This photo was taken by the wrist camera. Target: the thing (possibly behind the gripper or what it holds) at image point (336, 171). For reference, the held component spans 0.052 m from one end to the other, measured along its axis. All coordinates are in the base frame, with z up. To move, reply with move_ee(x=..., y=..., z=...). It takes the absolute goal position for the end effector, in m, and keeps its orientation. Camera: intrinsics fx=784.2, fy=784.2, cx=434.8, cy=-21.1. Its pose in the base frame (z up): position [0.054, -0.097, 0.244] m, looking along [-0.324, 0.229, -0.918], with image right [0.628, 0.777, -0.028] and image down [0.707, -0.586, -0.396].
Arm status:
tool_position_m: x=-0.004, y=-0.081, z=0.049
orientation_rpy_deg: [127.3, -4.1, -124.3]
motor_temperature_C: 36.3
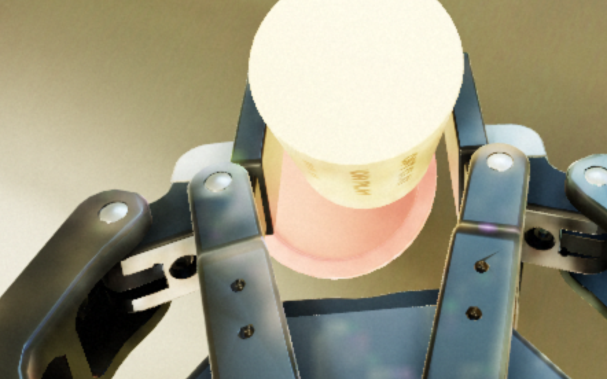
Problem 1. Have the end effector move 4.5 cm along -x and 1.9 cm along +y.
move_ee(x=-0.049, y=-0.062, z=0.049)

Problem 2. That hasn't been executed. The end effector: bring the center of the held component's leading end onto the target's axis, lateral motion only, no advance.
move_ee(x=-0.003, y=-0.092, z=0.049)
